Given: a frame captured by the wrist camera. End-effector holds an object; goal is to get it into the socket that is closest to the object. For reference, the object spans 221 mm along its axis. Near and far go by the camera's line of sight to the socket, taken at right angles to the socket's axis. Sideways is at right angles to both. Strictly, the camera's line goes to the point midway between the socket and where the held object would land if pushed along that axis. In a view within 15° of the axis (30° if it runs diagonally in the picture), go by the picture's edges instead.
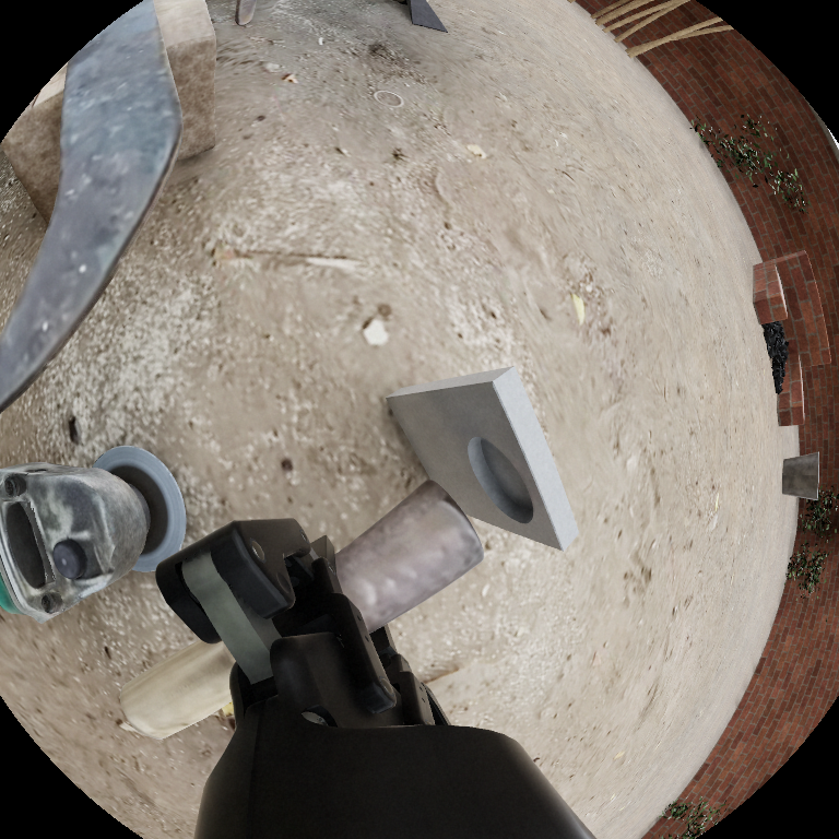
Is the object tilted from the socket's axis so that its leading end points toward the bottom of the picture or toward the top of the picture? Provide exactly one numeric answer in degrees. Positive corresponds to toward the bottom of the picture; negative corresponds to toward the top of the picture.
2
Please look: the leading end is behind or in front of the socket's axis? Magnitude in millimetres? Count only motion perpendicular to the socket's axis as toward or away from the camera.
behind, 14 mm
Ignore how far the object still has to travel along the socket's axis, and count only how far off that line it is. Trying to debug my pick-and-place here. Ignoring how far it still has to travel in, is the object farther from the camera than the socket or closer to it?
Farther
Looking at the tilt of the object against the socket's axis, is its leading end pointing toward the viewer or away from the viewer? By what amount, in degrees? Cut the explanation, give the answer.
0 deg
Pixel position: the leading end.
x=454, y=521
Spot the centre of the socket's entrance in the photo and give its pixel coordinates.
x=499, y=482
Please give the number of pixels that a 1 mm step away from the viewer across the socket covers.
0.9
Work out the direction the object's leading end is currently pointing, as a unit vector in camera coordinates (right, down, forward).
[0.78, -0.50, 0.38]
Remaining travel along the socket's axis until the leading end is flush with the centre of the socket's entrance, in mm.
28 mm
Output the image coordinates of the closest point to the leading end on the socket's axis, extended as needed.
x=461, y=515
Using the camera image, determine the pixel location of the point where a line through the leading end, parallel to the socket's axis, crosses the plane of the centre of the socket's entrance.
x=490, y=489
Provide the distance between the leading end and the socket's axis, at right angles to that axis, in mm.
14 mm
